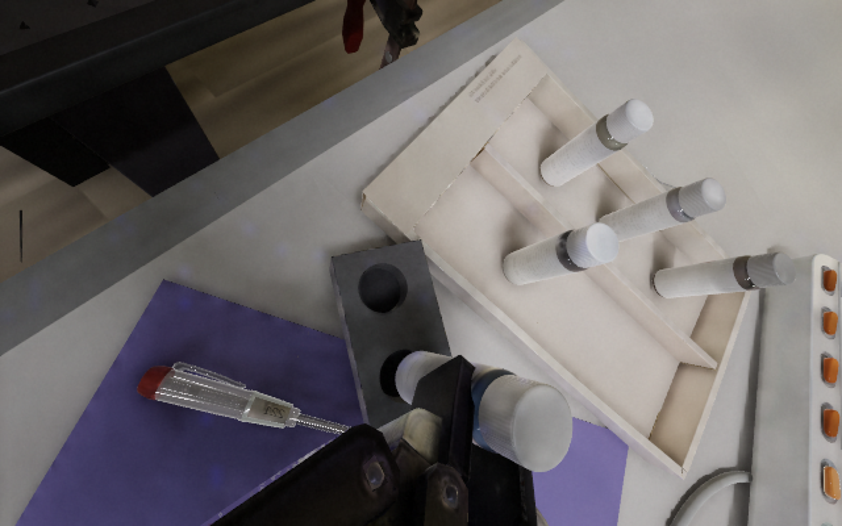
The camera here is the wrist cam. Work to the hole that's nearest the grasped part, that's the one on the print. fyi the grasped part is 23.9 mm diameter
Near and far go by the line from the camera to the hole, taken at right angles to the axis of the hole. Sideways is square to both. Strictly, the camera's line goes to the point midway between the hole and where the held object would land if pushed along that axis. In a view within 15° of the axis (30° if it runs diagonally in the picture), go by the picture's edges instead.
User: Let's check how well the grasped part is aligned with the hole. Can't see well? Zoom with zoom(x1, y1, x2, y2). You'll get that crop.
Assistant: zoom(330, 260, 580, 510)
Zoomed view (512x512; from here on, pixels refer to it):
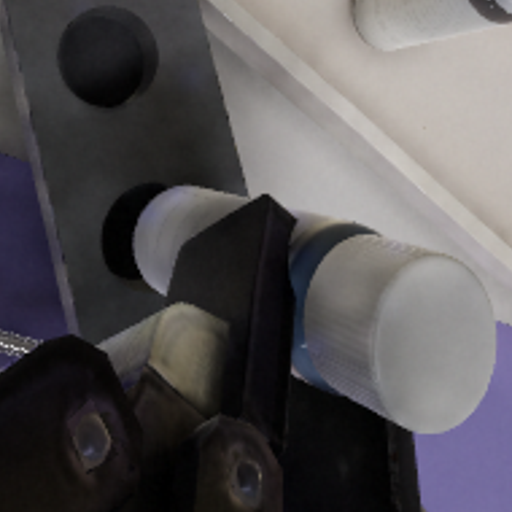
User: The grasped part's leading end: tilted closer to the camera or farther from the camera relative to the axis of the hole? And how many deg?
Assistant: 8 degrees closer
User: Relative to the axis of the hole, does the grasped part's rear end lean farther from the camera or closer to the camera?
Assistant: farther
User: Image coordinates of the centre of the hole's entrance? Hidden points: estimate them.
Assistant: (153, 236)
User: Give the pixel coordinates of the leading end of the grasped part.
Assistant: (179, 238)
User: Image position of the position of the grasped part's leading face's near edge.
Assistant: (137, 215)
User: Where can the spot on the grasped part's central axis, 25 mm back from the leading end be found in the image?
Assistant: (232, 259)
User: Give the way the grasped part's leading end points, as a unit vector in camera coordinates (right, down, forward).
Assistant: [-0.42, 0.15, 0.89]
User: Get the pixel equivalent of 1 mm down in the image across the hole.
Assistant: 4.3
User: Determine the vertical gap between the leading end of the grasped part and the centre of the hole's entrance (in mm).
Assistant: 13.3
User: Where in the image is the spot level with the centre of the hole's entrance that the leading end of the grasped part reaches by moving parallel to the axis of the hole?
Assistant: (164, 230)
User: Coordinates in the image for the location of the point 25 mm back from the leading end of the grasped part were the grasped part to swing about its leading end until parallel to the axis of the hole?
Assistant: (215, 256)
